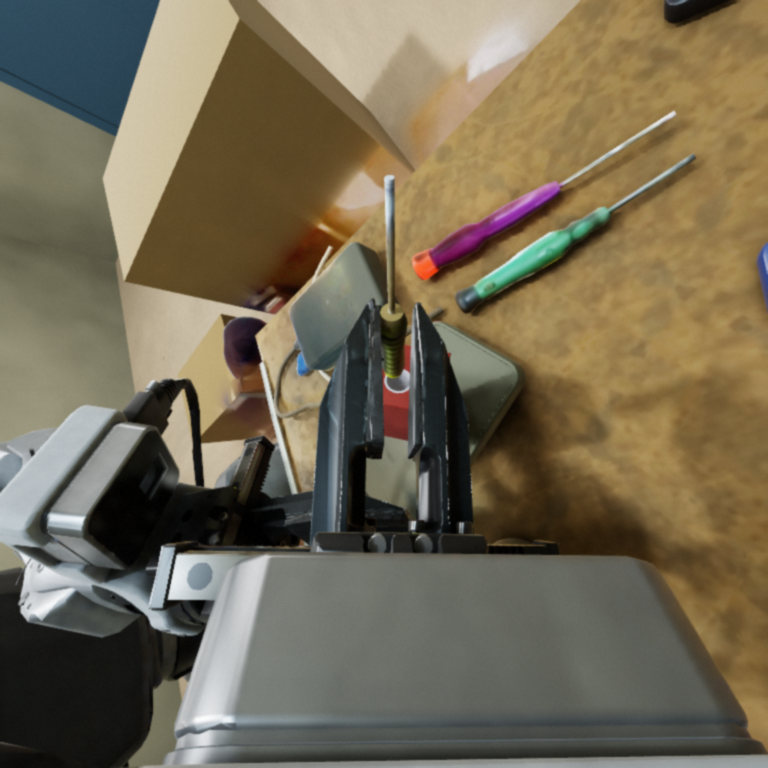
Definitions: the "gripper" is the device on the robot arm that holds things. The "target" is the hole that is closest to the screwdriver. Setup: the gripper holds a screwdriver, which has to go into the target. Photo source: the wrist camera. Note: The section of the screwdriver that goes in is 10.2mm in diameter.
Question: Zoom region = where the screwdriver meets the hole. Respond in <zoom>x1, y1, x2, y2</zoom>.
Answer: <zoom>330, 330, 450, 450</zoom>
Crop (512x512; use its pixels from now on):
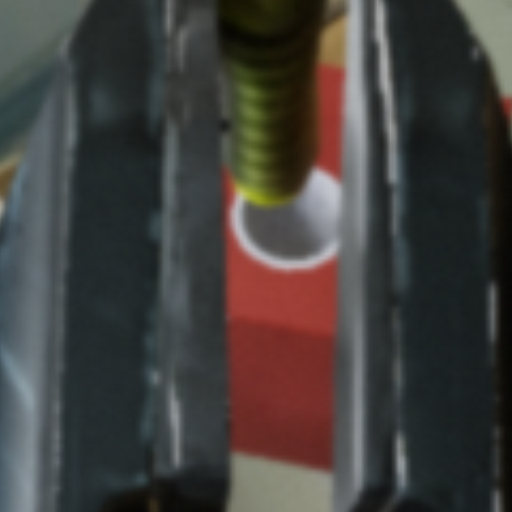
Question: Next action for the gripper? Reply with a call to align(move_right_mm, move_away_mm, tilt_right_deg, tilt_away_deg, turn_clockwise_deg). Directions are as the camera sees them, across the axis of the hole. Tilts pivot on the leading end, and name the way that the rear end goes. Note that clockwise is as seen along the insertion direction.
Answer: align(2.4, 3.8, 1, 0, 0)
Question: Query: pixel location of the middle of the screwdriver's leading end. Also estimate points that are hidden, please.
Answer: (271, 172)
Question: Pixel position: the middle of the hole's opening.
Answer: (292, 215)
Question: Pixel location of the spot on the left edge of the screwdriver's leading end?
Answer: (229, 171)
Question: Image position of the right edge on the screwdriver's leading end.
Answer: (312, 172)
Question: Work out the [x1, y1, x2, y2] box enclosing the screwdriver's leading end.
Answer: [230, 137, 311, 208]
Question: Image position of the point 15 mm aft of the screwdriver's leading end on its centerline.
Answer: (268, 93)
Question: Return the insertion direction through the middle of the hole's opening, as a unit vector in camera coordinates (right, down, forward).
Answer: [0.02, 0.47, 0.88]
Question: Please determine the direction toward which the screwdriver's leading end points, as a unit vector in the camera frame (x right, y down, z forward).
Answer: [0.04, 0.46, 0.89]
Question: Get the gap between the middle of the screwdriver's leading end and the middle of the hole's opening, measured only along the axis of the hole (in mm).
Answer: 16.4
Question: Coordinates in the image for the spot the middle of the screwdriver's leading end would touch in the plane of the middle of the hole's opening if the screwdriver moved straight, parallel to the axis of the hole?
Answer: (270, 244)
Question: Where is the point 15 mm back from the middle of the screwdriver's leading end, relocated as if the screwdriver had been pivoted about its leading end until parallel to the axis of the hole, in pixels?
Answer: (272, 93)
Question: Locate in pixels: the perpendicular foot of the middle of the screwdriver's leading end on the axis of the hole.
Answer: (295, 141)
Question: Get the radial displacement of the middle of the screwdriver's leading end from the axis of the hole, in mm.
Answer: 4.5
